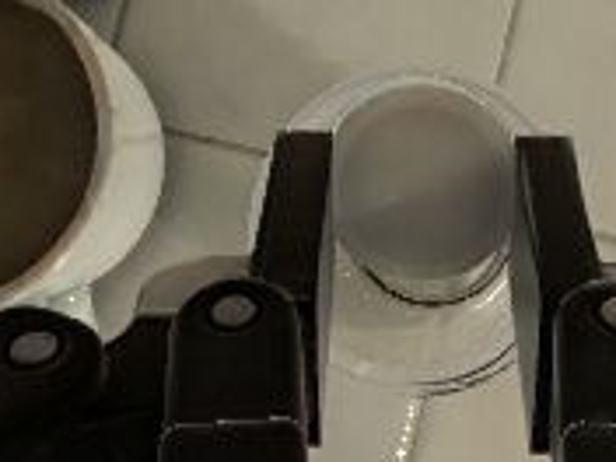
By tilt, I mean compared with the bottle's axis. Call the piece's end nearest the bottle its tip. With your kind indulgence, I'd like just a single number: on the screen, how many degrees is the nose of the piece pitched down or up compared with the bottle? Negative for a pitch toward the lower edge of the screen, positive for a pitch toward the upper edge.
+12°

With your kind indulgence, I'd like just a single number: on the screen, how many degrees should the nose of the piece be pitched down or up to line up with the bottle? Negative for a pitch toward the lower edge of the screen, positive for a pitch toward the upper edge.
-12°

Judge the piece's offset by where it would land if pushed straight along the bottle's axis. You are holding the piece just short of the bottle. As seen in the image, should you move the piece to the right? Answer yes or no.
Yes

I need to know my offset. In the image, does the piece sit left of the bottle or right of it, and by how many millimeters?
Left of it, 4.0 mm

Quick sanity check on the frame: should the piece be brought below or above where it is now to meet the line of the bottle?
Below
